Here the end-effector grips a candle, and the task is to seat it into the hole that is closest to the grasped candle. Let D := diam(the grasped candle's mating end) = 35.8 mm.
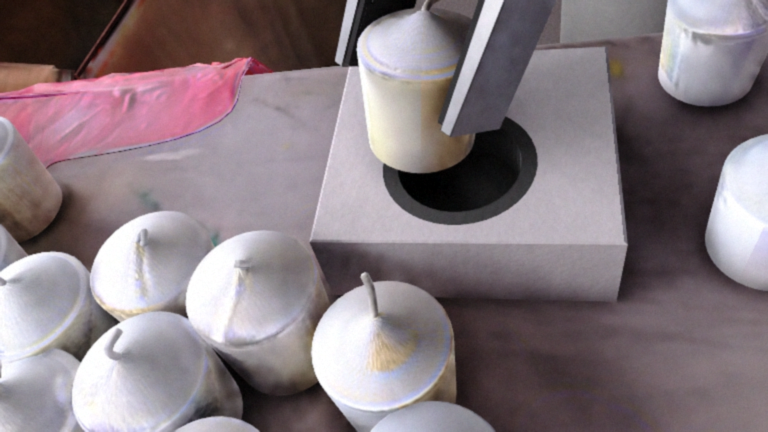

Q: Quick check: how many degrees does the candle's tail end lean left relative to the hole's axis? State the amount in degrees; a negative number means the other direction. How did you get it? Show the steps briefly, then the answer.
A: Bottom at (421,141)
30 mm back along its center line: (420,64)
If it were straight, that would be at (408,71)
The difference has a component of 12.7 px right
At about 3.41 px/mm, that's 12.7 / 3.41 = 3.7 mm
Its tail end leans asin(3.7 / 30) = 7° that way, so its bottom points left
Answer: -7

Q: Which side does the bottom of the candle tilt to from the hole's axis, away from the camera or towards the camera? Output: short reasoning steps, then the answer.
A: If it were straight, the candle would be seen about 44° from end-on
It's seen about 49° from end-on
Its tail end leans 49 - 44 = 5° away from the camera, so its bottom points towards the camera
Answer: Towards

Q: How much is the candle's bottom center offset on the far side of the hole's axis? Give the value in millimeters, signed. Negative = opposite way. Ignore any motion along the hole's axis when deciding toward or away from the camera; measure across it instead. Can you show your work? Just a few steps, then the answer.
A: Bottom at (421,141), hole at (458,162)
Gap along the axis ≈ 3.6 mm
Pushed straight in, it lands at (422,148)
Its miss has a component of 19.4 px away from the camera
Scale that way ≈ 2.27 px/mm
Offset = 19.4 / 2.27 = 8.5 mm
Answer: 8.5

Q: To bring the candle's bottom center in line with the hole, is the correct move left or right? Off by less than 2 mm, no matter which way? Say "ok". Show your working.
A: Bottom at (421,141), hole at (458,162)
Gap along the axis ≈ 3.6 mm
Pushed straight in, it lands at (422,148)
Its miss has a component of 33.3 px left
Scale that way ≈ 3.07 px/mm
Offset = 33.3 / 3.07 = 10.8 mm
Answer: Right

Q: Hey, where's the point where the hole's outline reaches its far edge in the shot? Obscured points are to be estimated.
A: (451,119)

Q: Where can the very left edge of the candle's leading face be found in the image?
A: (371,144)

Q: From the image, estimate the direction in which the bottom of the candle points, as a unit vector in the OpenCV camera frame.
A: [0.05, 0.68, 0.73]

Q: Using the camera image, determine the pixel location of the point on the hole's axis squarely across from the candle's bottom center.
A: (457,155)
